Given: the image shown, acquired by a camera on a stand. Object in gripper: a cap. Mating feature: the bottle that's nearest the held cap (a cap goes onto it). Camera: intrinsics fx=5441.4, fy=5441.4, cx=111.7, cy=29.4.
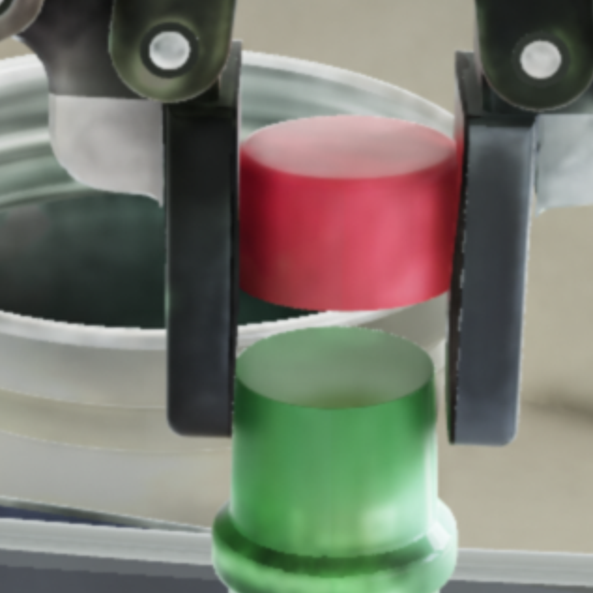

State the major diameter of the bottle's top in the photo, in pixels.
202 px
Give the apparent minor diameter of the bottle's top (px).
84 px
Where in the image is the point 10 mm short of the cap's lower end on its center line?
(345, 182)
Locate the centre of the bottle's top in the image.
(333, 366)
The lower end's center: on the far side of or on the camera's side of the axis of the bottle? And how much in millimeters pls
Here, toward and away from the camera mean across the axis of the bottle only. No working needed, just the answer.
Far side, 1.2 mm
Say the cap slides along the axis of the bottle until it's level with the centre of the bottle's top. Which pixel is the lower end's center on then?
(345, 361)
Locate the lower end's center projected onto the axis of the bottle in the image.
(333, 278)
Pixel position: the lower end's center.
(345, 274)
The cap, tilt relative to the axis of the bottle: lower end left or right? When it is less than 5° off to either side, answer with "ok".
ok
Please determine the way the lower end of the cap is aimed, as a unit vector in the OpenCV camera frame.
[0.01, 0.96, 0.29]
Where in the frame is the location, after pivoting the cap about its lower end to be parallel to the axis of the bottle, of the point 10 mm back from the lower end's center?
(345, 185)
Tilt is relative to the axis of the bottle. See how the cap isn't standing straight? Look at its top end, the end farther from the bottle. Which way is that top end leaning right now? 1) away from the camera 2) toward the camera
1
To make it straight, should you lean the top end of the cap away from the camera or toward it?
toward
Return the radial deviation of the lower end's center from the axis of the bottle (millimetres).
1.7 mm
